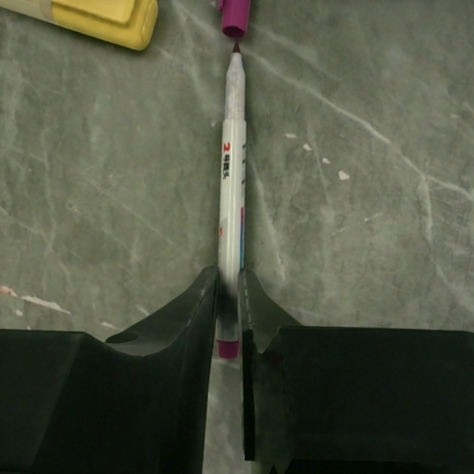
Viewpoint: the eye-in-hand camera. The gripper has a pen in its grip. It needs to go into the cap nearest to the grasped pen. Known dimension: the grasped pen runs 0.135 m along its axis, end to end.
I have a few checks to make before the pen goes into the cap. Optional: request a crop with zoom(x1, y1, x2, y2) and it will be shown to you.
zoom(160, 10, 270, 120)
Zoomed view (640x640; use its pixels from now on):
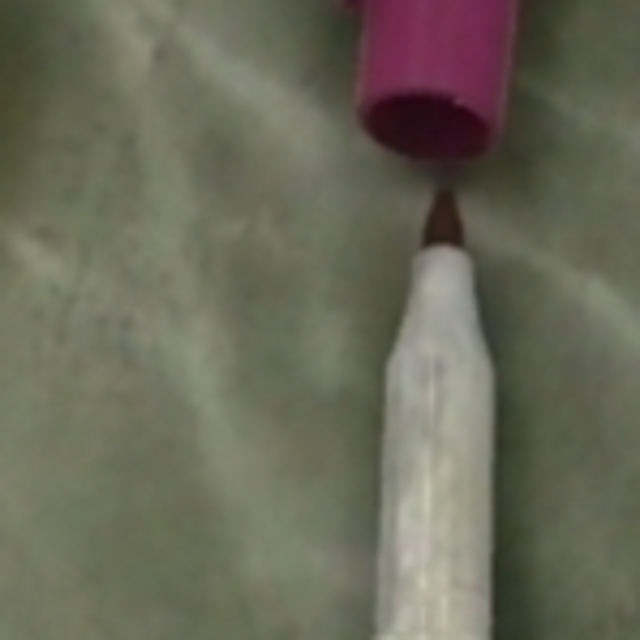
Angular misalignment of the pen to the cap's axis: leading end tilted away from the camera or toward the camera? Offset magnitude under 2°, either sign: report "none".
away
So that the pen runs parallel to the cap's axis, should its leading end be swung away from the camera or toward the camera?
toward
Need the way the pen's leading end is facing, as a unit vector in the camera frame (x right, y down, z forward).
[0.03, -1.00, 0.03]
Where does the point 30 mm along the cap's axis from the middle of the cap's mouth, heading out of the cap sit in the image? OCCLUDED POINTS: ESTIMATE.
(383, 543)
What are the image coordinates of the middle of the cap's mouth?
(427, 127)
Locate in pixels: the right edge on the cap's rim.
(490, 137)
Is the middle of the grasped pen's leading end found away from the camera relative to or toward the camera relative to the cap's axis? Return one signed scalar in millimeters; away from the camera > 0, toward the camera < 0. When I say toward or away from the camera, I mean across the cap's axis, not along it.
1.6
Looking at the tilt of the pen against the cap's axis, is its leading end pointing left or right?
left
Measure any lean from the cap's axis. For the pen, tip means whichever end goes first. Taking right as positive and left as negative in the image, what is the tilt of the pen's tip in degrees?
-4°
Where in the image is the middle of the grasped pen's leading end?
(444, 189)
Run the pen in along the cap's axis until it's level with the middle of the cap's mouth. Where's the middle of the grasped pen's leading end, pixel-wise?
(449, 141)
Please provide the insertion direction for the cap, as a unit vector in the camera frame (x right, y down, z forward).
[0.11, -0.99, -0.08]
